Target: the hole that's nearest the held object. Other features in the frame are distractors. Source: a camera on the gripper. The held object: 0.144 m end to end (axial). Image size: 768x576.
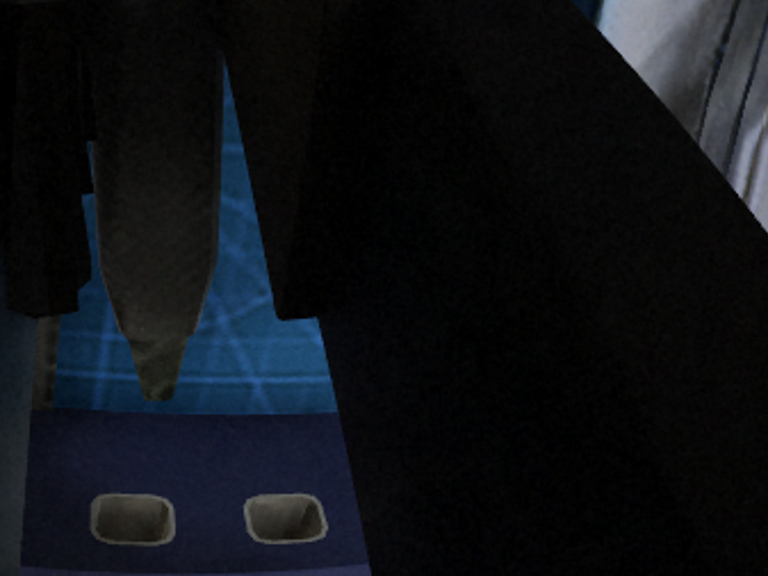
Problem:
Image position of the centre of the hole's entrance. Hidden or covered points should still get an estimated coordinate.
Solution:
(132, 518)
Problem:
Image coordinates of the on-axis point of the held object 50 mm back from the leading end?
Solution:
(154, 101)
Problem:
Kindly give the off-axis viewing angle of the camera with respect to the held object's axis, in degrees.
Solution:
38 degrees
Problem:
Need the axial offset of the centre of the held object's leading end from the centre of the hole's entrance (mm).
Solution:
31.7 mm
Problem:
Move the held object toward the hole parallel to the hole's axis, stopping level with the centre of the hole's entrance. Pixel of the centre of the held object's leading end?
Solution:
(133, 527)
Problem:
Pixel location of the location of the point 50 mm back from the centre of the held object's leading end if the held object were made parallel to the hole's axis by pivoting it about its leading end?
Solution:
(210, 77)
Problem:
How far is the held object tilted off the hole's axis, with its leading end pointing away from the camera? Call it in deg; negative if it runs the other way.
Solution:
+9
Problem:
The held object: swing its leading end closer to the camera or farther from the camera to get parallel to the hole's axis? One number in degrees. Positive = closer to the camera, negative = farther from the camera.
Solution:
+9
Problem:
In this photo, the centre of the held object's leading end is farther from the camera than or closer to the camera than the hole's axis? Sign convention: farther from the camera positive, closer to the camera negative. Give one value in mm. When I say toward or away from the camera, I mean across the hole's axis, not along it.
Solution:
-1.9
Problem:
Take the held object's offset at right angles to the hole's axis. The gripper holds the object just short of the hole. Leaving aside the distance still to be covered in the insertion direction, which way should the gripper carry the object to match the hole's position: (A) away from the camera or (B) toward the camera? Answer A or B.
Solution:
A
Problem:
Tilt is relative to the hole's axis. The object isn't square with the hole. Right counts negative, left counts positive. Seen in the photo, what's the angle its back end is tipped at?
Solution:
6°
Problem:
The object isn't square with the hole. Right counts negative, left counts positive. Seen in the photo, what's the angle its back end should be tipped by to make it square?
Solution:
-6°
